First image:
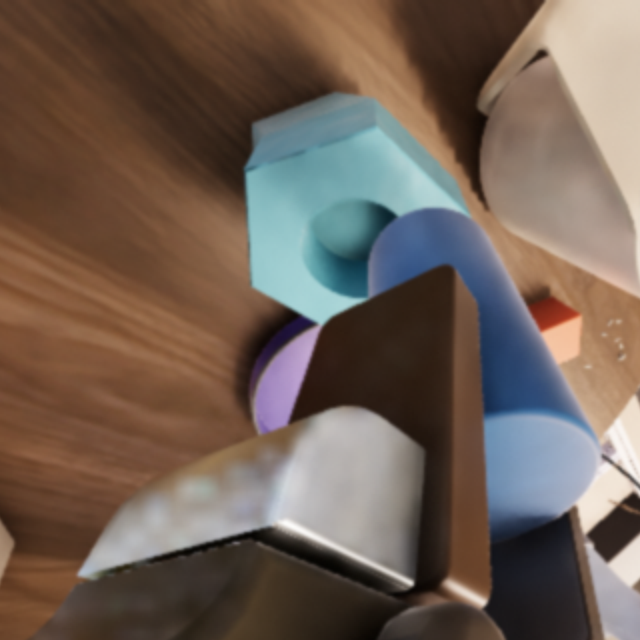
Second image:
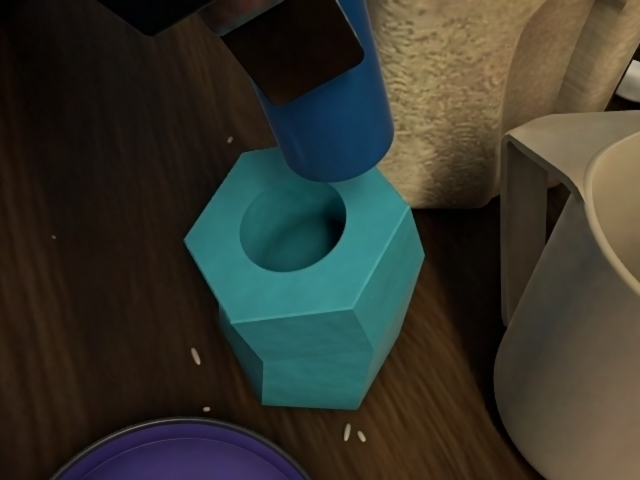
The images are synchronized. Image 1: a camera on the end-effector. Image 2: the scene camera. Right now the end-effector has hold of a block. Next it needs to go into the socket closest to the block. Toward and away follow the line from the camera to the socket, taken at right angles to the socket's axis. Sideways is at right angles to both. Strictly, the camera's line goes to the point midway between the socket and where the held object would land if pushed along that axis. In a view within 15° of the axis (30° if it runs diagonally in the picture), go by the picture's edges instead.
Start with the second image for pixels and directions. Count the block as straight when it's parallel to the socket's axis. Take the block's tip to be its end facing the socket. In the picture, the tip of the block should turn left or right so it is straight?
right
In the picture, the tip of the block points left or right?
left
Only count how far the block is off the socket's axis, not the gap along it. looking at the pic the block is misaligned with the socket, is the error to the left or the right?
to the right
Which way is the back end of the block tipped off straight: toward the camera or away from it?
The back end is tipped away from the camera.
